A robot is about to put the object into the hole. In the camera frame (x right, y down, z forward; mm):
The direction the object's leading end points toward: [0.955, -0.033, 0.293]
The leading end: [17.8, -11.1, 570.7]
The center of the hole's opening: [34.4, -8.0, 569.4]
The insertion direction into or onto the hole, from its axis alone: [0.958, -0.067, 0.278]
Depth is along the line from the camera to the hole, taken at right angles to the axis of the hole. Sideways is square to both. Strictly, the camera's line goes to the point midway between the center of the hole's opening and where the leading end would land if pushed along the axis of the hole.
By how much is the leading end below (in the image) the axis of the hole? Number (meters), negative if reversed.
-0.0042

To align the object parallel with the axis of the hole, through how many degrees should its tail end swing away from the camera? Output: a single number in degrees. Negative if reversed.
0.9

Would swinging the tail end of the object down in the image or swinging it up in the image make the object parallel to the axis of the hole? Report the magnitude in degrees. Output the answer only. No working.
Down, 2.0°

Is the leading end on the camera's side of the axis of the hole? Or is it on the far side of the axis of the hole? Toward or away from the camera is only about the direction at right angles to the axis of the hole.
Far side
